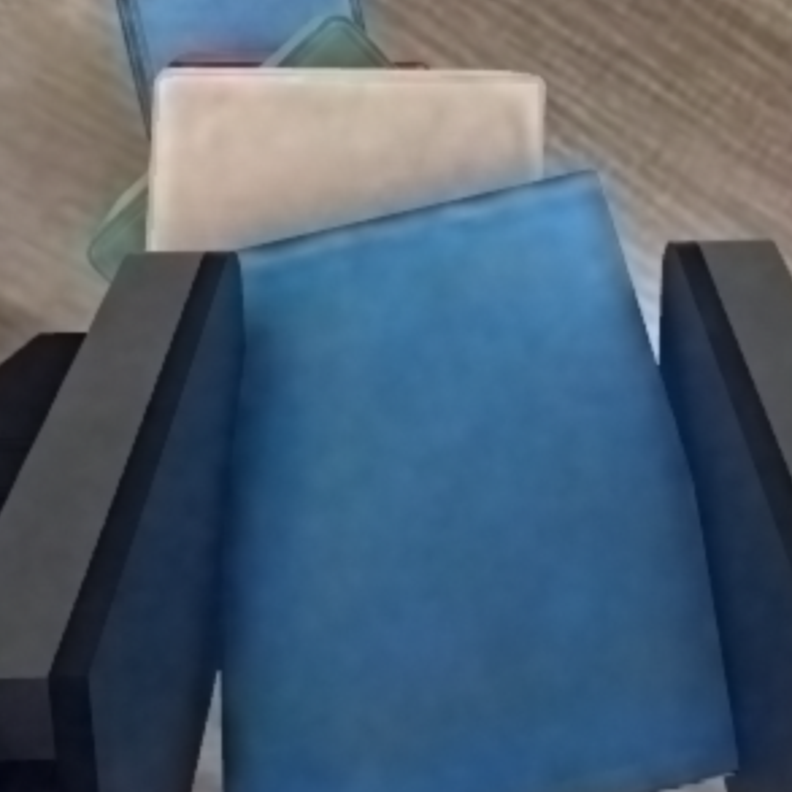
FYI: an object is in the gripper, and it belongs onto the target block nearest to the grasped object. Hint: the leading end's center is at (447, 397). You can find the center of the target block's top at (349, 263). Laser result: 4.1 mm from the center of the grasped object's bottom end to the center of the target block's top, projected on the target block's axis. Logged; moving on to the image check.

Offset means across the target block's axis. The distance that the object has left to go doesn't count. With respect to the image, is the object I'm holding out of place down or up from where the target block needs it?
down
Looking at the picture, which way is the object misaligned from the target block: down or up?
Down
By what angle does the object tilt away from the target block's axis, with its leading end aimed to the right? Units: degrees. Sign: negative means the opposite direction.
9
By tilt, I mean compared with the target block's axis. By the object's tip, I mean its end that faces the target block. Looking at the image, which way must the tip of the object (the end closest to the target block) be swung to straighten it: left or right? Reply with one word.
left
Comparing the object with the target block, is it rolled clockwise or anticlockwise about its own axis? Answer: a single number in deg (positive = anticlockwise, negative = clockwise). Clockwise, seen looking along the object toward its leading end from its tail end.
14
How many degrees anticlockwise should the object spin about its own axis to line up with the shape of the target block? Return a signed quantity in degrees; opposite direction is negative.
-14
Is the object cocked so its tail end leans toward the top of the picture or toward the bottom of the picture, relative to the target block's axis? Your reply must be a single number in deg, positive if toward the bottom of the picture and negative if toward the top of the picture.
0
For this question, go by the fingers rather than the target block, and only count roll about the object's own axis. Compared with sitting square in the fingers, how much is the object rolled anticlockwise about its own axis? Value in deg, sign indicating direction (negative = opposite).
12
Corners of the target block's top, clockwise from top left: (150, 71), (547, 75), (541, 448), (134, 468)
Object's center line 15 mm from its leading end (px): (448, 468)
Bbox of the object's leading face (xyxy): [212, 165, 682, 638]
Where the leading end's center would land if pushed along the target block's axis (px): (439, 382)
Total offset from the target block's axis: 11.6 mm
